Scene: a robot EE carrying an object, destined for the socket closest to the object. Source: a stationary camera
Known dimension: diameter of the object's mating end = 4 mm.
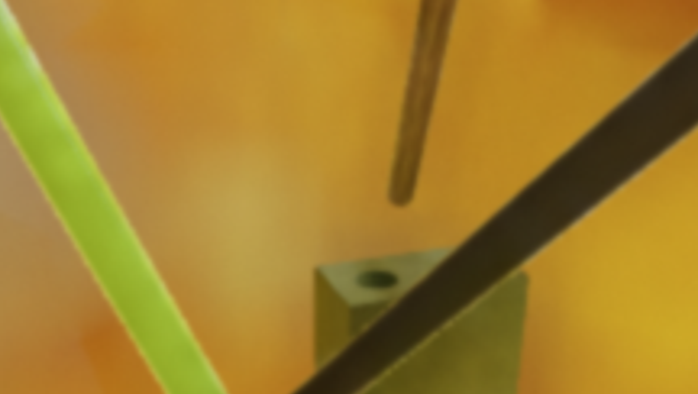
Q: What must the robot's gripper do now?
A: Swing the object's upper end 8° left and 10° to the far side, pivoting on its leading end. Shift the object 2 mm left and 2 mm to the near side. Then slide it straight in.
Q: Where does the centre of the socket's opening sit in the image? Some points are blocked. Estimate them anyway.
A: [376, 279]
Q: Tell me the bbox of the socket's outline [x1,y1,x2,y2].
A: [353, 270, 398, 288]
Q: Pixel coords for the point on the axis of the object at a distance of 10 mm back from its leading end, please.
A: [412, 130]
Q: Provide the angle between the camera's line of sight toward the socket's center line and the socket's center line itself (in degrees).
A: 66
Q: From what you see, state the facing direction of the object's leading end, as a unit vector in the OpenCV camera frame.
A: [-0.21, 0.87, 0.45]
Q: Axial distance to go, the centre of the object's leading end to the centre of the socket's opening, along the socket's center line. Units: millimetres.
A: 9 mm
